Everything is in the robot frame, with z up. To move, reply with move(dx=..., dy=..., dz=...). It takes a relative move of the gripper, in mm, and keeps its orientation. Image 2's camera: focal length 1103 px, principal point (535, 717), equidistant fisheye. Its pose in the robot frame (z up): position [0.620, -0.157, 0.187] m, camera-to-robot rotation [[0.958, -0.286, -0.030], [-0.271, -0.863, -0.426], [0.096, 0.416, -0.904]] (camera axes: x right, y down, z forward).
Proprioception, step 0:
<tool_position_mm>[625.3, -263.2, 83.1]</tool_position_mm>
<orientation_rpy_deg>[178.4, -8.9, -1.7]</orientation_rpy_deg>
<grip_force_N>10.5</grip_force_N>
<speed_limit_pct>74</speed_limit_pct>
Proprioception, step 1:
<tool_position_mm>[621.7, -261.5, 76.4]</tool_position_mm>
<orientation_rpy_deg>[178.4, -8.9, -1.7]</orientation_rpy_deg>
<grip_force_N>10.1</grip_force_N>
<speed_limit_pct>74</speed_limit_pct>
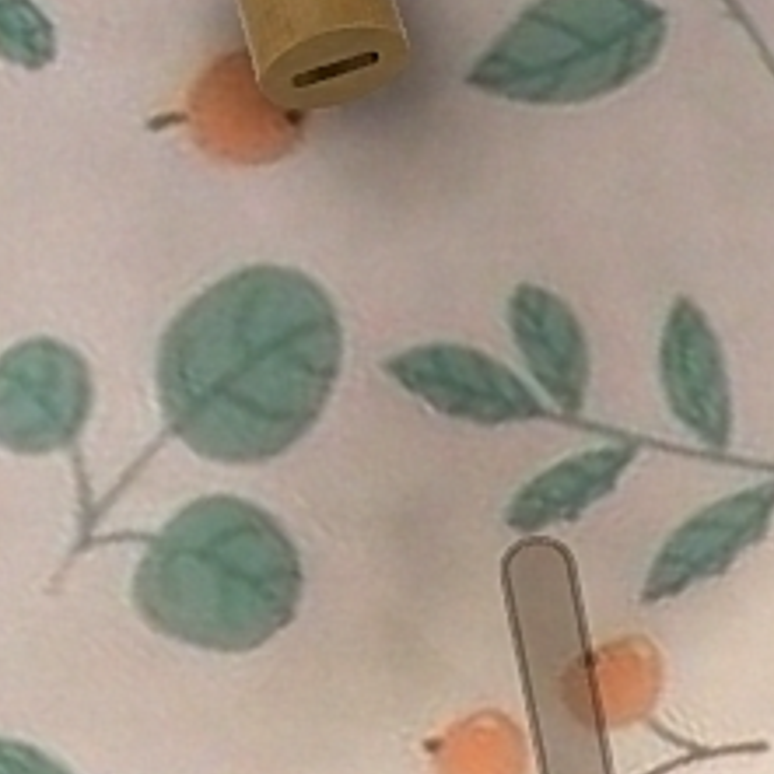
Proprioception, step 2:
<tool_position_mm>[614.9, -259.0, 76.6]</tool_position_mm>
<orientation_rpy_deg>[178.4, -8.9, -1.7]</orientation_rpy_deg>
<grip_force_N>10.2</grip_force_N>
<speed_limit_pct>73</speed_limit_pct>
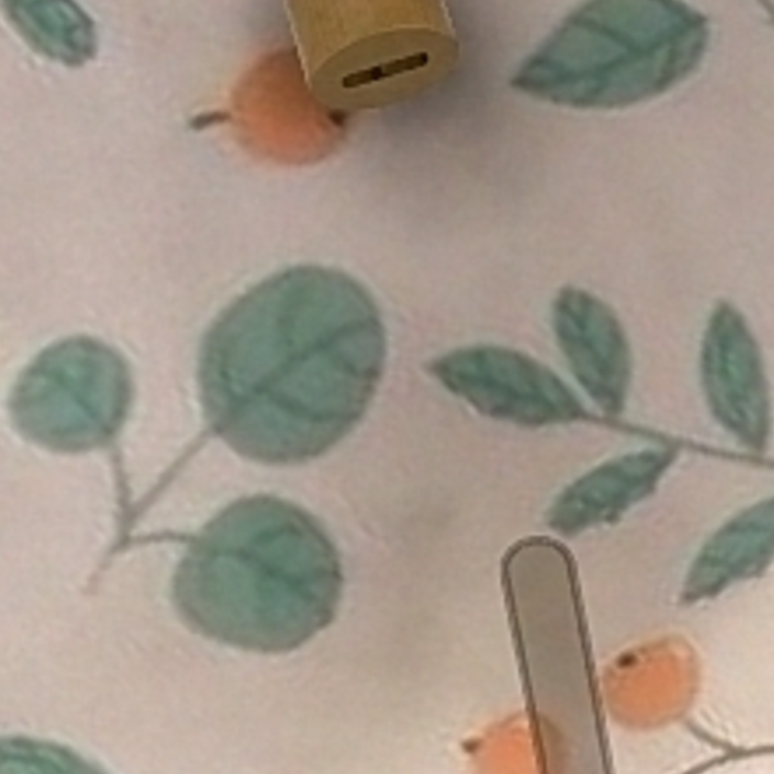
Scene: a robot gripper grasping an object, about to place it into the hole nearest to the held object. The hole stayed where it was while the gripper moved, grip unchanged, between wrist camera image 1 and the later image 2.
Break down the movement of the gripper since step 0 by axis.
[-10.4, 4.2, -6.5]

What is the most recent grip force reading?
10.2 N

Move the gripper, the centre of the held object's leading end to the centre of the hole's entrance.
move(dx=-0.4, dy=69.9, dz=-19.2)
